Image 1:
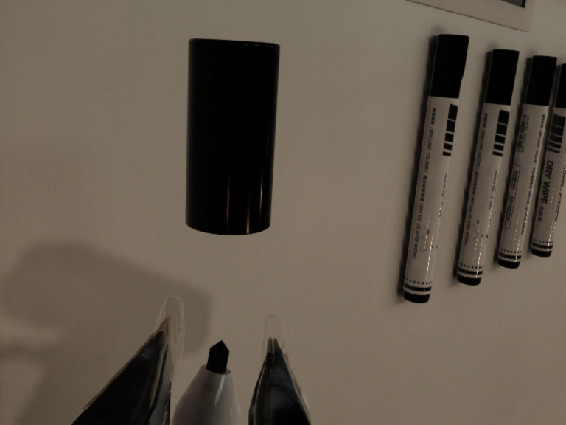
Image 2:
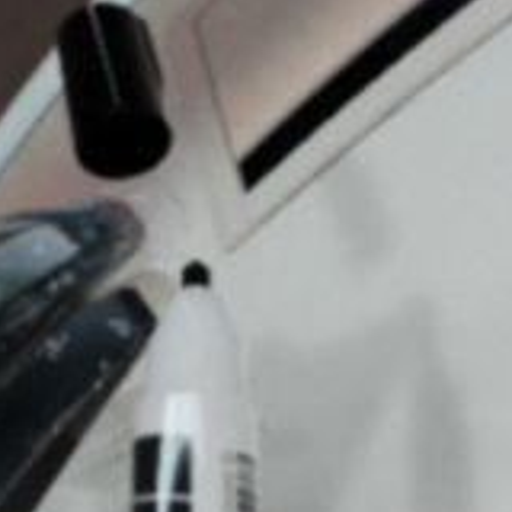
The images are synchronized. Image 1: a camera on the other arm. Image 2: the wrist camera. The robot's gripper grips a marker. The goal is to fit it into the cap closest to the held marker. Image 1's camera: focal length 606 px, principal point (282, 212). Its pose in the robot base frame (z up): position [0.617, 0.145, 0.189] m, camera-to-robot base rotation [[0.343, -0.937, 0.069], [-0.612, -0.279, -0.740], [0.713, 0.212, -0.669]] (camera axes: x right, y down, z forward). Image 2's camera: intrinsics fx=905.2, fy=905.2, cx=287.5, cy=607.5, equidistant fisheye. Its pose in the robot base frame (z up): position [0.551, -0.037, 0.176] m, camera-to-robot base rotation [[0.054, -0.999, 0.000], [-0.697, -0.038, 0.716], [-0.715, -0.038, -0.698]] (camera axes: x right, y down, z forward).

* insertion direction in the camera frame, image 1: [0.06, -0.97, -0.25]
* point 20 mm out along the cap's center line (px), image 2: (145, 236)
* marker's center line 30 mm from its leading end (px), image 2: (195, 465)
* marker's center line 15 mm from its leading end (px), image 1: (207, 413)
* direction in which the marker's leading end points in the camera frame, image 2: [-0.03, -0.99, 0.16]
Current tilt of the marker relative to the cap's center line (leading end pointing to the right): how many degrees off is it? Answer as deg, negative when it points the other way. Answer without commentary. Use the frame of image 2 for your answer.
13
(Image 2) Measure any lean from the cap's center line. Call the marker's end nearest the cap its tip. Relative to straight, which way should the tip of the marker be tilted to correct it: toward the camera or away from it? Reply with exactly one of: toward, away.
away
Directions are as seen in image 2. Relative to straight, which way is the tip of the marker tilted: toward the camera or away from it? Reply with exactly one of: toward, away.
toward
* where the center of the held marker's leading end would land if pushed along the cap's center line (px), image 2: (163, 139)
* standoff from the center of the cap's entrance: 26 mm
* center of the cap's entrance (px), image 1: (228, 223)
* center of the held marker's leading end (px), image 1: (221, 339)
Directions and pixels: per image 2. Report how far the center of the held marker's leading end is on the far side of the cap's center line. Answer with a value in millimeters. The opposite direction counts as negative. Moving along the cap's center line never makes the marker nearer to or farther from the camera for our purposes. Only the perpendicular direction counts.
1
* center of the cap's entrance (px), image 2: (123, 145)
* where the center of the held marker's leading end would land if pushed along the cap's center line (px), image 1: (226, 214)
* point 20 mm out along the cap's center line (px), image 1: (224, 326)
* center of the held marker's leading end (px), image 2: (196, 259)
